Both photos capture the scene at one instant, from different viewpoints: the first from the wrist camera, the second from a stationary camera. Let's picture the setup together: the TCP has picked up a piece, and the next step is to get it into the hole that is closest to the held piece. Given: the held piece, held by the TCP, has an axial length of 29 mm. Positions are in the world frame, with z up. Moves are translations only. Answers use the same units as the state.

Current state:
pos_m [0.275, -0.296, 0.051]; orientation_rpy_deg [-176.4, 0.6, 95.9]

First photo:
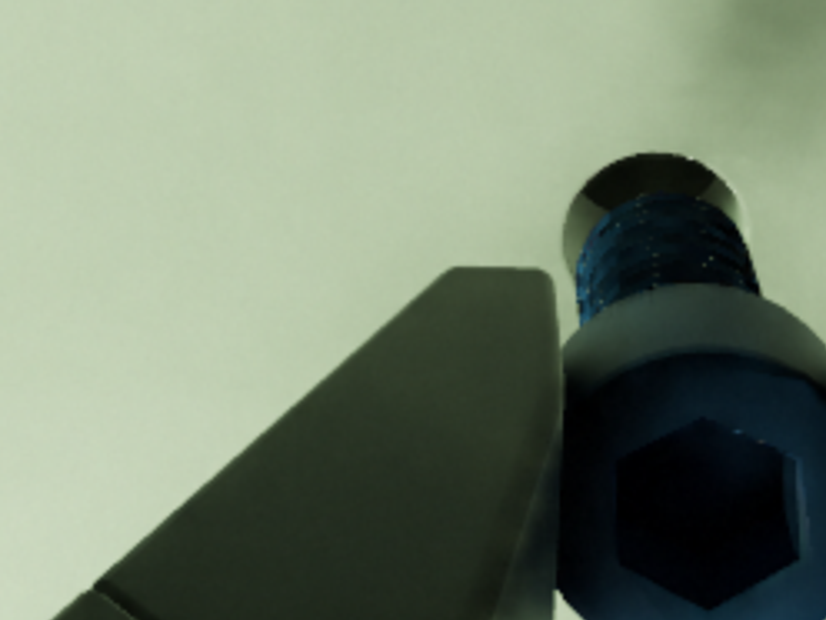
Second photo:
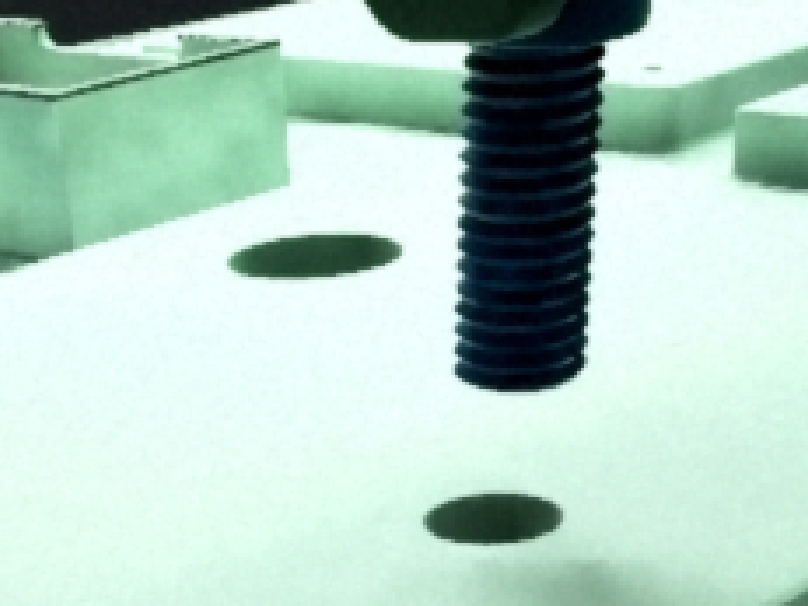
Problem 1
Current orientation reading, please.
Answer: [-176.4, 0.6, 95.9]

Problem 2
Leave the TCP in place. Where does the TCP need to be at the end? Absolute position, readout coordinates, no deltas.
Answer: [0.275, -0.296, 0.051]
